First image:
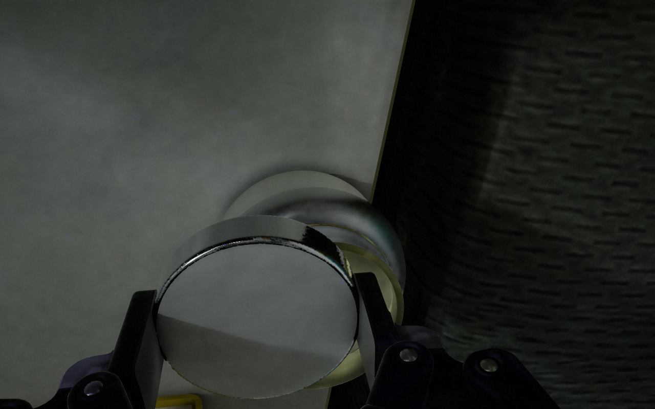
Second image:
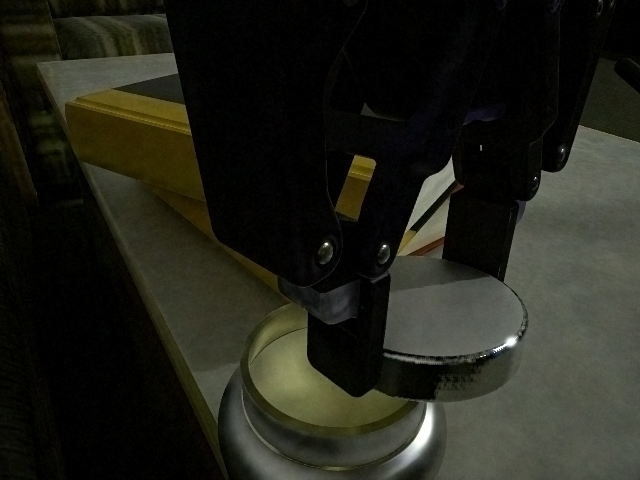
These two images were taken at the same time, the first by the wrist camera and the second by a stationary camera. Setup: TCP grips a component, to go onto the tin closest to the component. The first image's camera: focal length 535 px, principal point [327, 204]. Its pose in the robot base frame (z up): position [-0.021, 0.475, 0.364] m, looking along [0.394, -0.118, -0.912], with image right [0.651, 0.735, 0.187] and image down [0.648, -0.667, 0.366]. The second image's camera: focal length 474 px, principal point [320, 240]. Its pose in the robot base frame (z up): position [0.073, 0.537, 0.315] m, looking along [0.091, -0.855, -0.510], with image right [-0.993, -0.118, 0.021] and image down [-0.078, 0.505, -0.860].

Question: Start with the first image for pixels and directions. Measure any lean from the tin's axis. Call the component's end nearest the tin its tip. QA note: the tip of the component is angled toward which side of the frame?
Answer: Right
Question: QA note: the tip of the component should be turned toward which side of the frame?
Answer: Left
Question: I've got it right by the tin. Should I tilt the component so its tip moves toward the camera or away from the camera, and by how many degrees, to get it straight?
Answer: Tip away from the camera, 6°
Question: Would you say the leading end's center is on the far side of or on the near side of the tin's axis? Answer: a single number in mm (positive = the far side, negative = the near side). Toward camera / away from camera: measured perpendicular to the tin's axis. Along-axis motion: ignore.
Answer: -18
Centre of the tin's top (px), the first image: [322, 321]
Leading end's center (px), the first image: [258, 299]
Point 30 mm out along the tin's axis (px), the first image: [339, 376]
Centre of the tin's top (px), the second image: [334, 352]
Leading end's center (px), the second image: [416, 333]
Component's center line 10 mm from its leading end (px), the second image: [418, 306]
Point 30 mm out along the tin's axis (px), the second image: [338, 276]
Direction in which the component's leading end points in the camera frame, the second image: [0.01, 0.92, 0.39]
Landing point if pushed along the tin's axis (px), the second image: [414, 346]
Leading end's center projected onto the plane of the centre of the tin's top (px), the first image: [257, 290]
